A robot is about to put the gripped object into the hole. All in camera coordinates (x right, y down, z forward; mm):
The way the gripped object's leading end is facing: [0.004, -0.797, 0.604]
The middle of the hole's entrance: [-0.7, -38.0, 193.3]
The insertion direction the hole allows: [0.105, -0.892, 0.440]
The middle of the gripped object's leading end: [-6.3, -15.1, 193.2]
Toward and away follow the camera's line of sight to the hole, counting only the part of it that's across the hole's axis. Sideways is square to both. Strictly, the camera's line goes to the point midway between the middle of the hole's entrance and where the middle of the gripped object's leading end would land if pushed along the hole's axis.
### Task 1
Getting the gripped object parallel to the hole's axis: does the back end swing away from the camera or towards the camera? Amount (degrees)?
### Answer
11° away
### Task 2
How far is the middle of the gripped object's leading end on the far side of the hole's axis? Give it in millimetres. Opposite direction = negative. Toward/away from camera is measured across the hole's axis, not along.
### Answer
+10
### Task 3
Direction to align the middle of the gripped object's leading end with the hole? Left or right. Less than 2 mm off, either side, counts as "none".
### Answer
Right
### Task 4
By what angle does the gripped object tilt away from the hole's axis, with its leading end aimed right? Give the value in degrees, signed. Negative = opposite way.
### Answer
-5
